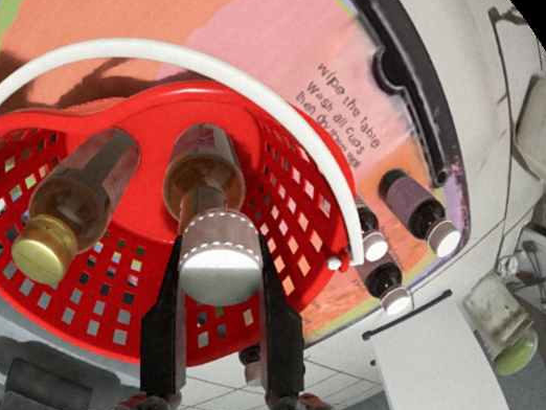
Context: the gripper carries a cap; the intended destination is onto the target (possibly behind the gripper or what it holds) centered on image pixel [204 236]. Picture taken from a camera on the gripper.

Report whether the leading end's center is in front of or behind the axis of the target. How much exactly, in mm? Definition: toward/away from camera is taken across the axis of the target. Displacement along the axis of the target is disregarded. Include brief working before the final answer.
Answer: Leading end at [221, 237], target at [204, 236]
Gap along the axis ≈ 5.6 mm
Pushed straight on, it lands at [220, 229]
Its miss has a component of 5.9 px toward the viewer
Scale that way ≈ 1.77 px/mm
Offset = 5.9 / 1.77 = 3.3 mm
Final answer: in front, 3.3 mm
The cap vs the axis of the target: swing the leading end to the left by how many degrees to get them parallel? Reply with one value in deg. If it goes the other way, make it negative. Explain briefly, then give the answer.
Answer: Leading end at [221, 237]
20 mm back along its center line: [220, 270]
If it were straight, that would be at [224, 270]
The difference has a component of 3.3 px to the left
At about 2.68 px/mm, that's 3.3 / 2.68 = 1.2 mm
Its rear end leans asin(1.2 / 20) = 3° that way, so its leading end points to the right
Final answer: 3
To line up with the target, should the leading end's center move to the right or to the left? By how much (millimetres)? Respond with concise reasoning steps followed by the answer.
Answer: Leading end at [221, 237], target at [204, 236]
Gap along the axis ≈ 5.6 mm
Pushed straight on, it lands at [220, 229]
Its miss has a component of 16.4 px to the right
Scale that way ≈ 2.23 px/mm
Offset = 16.4 / 2.23 = 7.4 mm
Final answer: left, 7.4 mm
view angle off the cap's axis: 38 degrees
